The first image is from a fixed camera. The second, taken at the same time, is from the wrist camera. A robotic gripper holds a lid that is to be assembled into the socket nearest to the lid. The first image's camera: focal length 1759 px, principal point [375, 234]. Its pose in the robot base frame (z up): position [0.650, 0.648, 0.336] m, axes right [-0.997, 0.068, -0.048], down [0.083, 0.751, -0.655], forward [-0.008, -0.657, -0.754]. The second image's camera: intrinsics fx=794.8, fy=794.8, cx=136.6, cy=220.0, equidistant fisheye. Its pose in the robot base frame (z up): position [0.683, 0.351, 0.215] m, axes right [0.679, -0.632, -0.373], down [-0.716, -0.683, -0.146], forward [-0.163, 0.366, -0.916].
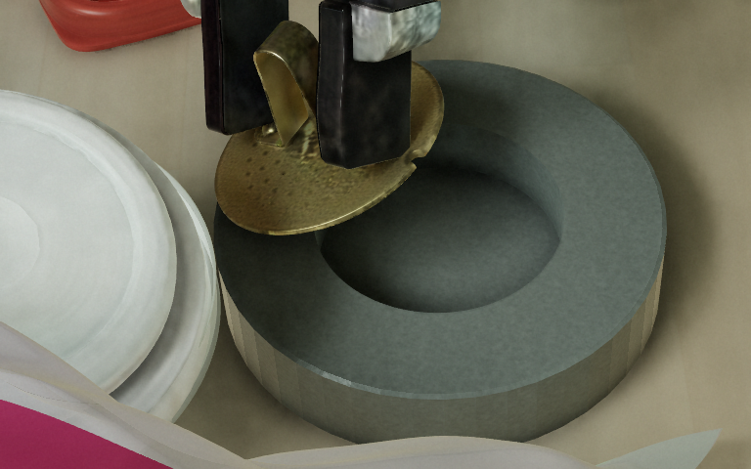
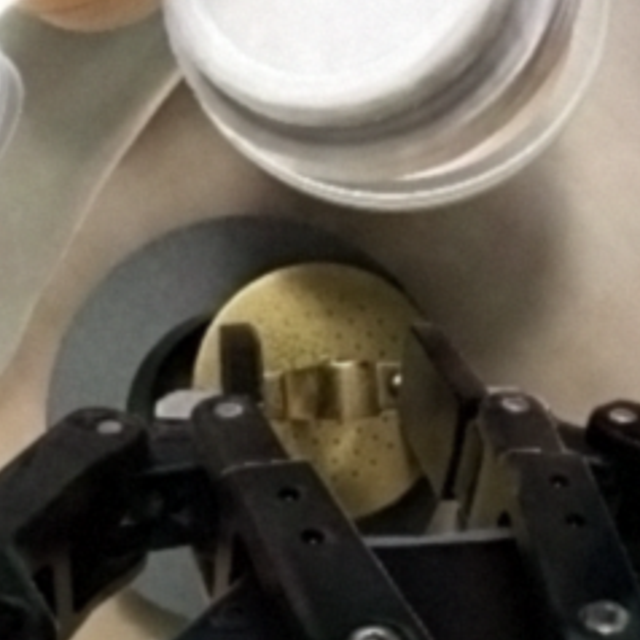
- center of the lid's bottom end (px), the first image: [330, 146]
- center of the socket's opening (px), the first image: [438, 213]
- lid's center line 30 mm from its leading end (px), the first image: [275, 52]
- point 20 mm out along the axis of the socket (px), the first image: [436, 155]
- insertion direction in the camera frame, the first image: [0.05, 0.66, 0.75]
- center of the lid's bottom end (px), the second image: [322, 393]
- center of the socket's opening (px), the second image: [236, 427]
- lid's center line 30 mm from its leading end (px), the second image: [353, 379]
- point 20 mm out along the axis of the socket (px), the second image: [213, 436]
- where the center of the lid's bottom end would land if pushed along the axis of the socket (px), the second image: [332, 389]
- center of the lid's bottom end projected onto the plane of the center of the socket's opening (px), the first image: [334, 192]
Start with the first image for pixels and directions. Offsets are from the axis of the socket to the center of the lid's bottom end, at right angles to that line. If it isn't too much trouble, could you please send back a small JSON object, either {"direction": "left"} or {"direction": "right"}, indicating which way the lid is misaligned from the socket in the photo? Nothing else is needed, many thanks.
{"direction": "left"}
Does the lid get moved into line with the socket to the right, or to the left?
right
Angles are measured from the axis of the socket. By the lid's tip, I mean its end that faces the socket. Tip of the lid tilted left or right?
Right
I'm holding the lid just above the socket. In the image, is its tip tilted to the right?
Yes
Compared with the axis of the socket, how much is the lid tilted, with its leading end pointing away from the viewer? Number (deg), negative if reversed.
-7
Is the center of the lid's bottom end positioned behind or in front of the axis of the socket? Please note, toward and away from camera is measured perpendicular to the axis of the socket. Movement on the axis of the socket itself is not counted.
behind
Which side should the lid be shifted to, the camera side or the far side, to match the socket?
The camera side, 9 mm.
